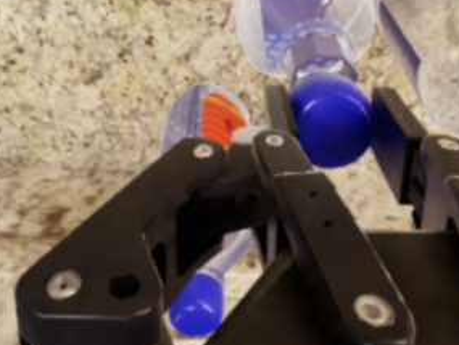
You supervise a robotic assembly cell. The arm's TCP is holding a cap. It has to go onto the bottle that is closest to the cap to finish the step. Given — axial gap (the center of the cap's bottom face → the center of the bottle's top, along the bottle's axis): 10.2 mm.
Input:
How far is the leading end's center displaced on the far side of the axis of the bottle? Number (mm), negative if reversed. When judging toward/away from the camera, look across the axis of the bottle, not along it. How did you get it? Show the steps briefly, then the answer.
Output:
Leading end at (321, 111), bottle at (324, 83)
Gap along the axis ≈ 10.2 mm
Pushed straight on, it lands at (317, 94)
Its miss has a component of 9.3 px farther from the camera
Scale that way ≈ 2.07 px/mm
Offset = 9.3 / 2.07 = 4.5 mm
Answer: +4.5
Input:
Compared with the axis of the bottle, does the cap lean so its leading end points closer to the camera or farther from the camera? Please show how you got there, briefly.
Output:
If it were straight, the cap would be seen about 40° from end-on
It's seen about 21° from end-on
Its back end leans 40 - 21 = 19° closer to the camera, so its leading end points farther from the camera
Answer: farther
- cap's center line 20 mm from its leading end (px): (332, 130)
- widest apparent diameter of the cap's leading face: 84 px
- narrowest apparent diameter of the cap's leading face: 80 px
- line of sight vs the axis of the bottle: 37°
